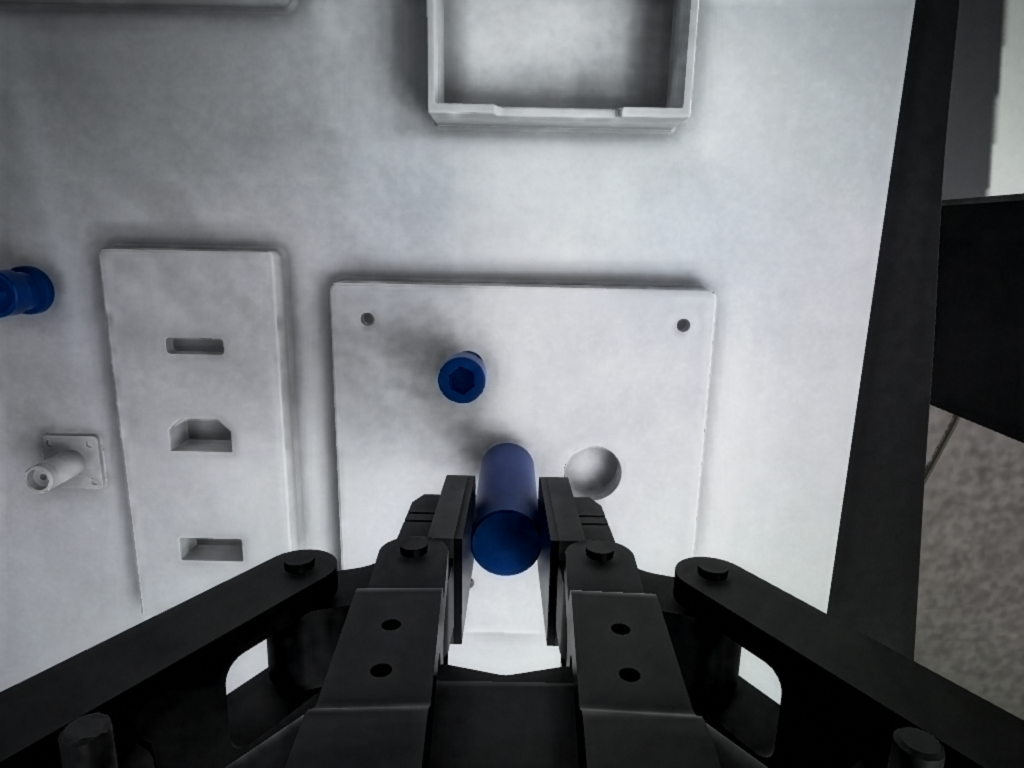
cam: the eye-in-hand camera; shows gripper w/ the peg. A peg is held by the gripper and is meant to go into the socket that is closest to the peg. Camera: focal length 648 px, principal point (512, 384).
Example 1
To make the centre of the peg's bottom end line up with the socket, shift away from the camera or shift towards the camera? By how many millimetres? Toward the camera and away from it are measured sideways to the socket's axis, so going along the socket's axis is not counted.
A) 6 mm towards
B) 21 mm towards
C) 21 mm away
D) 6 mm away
D
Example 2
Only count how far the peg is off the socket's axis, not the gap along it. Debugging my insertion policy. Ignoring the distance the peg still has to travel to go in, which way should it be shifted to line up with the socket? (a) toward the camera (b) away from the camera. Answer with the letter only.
b
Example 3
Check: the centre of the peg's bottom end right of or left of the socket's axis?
Left
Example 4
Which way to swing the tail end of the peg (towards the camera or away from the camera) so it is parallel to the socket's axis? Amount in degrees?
0 degrees
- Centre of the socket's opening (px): (592, 473)
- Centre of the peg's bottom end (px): (507, 468)
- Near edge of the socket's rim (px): (589, 446)
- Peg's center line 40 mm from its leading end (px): (506, 526)
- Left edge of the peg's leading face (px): (480, 471)
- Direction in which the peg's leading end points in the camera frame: [0.00, -0.22, 0.98]
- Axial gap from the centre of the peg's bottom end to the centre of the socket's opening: 3 mm
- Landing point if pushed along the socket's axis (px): (507, 464)
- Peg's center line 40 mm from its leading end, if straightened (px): (504, 527)
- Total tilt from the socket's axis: 1 degree
